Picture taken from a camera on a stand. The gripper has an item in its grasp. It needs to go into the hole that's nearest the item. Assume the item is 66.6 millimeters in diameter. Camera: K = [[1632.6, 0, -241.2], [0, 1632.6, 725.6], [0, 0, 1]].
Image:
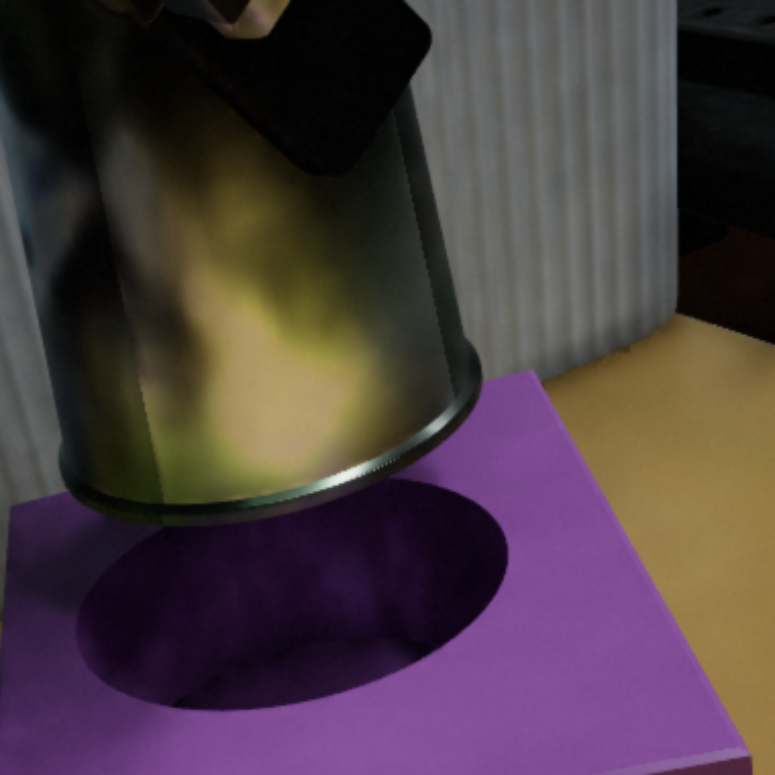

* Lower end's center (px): (261, 416)
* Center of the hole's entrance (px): (280, 585)
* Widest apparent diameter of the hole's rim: 440 px
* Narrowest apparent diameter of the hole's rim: 216 px
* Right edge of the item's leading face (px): (478, 361)
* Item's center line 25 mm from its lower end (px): (231, 274)
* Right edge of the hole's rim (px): (503, 531)
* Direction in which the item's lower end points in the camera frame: [0.34, 0.79, 0.51]
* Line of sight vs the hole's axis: 59°
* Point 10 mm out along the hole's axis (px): (268, 532)

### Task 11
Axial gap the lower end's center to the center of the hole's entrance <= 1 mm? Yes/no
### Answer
No
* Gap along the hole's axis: 21.5 mm
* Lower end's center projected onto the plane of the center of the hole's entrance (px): (287, 528)

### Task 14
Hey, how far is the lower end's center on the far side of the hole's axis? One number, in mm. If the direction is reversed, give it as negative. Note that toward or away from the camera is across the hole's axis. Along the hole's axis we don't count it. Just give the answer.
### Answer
17.7

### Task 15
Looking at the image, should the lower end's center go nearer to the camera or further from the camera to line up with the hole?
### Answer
Nearer

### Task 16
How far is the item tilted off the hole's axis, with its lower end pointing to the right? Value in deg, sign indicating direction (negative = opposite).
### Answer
-1

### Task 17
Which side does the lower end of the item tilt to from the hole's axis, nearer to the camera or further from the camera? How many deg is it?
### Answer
1° further
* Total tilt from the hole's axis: 1°
